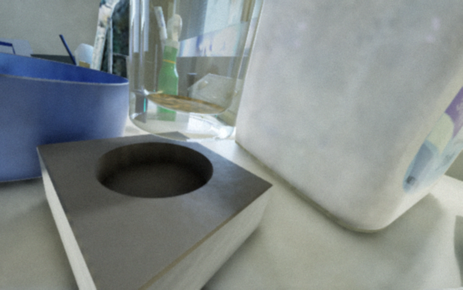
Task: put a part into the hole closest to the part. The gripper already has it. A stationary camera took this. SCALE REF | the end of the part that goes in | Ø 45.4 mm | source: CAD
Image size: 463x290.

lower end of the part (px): [185, 124]
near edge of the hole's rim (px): [153, 198]
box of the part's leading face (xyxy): [129, 111, 232, 144]
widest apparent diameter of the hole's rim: 120 px
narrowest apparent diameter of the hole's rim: 56 px
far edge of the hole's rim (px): [165, 142]
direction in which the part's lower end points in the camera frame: [-0.22, 0.91, 0.35]
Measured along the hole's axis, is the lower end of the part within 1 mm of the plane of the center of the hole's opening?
no
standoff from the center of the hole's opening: 17.1 mm
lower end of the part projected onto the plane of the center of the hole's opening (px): [181, 157]
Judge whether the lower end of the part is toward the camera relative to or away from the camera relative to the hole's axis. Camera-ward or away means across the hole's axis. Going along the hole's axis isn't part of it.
away
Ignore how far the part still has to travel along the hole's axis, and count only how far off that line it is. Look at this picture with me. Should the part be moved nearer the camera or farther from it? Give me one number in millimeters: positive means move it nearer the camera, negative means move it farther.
+7.0 mm
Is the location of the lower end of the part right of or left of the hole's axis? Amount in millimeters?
right, 8.7 mm
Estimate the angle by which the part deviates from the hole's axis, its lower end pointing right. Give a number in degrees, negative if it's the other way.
0
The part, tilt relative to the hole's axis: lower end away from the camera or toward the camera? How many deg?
0°
